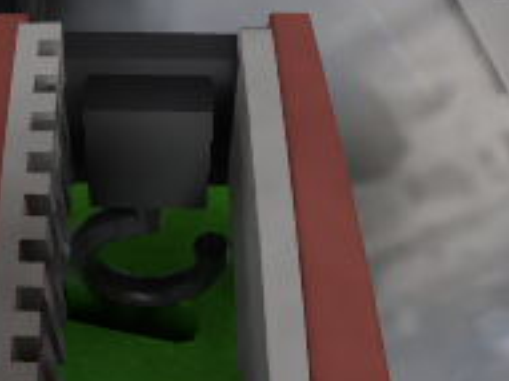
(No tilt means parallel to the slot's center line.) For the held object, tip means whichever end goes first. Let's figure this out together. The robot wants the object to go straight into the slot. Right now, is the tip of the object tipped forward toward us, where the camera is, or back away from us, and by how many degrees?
Back away from us, 2 degrees.

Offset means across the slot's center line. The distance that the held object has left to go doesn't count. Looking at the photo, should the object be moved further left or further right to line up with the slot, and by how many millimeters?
Further left, 3 mm

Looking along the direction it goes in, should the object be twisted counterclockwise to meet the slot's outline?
No.
